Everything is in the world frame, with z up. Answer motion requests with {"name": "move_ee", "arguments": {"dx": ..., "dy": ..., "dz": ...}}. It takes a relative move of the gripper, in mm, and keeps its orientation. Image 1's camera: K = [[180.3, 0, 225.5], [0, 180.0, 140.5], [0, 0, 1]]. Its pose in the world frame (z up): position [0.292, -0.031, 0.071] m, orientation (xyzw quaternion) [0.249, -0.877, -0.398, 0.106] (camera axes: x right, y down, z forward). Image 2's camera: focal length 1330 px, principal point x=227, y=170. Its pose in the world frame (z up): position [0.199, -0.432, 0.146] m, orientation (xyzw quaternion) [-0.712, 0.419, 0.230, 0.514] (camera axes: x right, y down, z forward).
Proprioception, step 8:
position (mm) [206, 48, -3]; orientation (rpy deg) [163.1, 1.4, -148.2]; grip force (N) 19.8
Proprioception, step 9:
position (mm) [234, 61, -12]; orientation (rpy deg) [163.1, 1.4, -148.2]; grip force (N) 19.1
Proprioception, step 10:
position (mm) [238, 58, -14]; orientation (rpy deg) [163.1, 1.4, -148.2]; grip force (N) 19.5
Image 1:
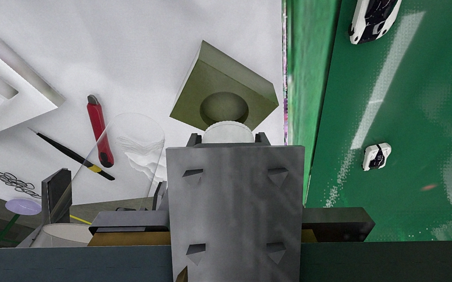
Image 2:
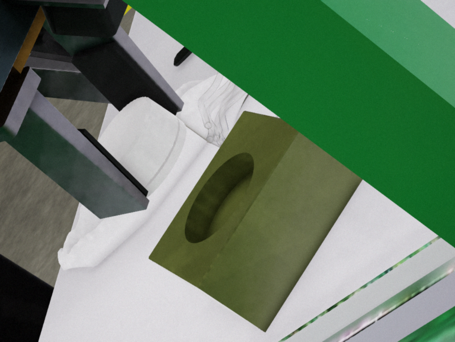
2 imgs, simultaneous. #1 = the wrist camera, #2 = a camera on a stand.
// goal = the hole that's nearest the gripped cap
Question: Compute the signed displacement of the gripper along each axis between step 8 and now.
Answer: [32, 10, -11]
